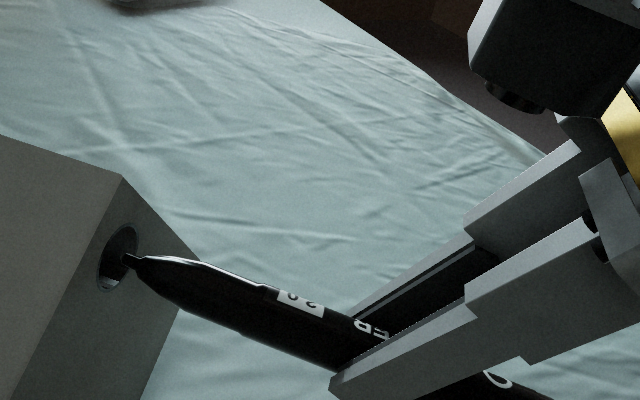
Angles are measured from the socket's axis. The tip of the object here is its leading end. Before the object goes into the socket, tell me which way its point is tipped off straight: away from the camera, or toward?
Toward

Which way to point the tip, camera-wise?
Away from the camera.

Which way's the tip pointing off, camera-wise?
Toward the camera.

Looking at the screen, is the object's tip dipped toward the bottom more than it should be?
No

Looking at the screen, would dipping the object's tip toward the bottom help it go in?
Yes

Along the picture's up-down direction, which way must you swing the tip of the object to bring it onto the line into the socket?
Downward
